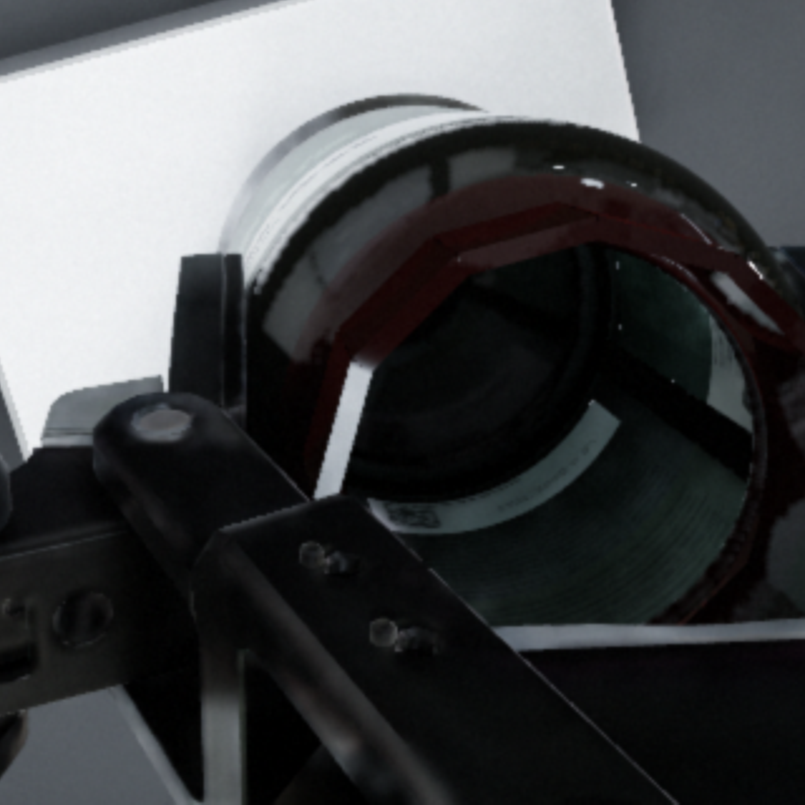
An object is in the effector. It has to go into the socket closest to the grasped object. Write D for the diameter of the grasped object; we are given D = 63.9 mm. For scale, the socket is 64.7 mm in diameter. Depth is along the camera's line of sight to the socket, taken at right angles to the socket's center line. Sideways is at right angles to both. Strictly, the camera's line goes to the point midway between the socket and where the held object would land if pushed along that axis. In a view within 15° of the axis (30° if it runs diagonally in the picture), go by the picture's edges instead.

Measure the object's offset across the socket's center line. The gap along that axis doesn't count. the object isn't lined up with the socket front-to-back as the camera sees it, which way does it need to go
forward, toward the camera
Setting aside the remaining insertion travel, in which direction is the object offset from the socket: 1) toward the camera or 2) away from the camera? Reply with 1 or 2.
2
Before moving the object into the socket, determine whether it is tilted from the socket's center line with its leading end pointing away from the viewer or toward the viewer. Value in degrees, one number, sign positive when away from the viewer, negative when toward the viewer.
8
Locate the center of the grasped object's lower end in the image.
(411, 296)
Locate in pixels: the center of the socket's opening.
(402, 279)
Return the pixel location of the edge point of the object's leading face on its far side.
(491, 453)
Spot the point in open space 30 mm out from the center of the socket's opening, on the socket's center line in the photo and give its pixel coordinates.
(431, 337)
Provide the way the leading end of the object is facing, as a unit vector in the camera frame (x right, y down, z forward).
[-0.05, -0.06, 1.00]
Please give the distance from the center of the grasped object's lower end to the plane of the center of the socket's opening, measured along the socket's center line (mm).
7 mm
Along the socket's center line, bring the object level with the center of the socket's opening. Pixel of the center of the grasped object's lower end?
(405, 283)
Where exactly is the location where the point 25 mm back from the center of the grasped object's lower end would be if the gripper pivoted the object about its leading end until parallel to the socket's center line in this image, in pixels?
(436, 346)
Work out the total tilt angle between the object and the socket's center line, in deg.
9°
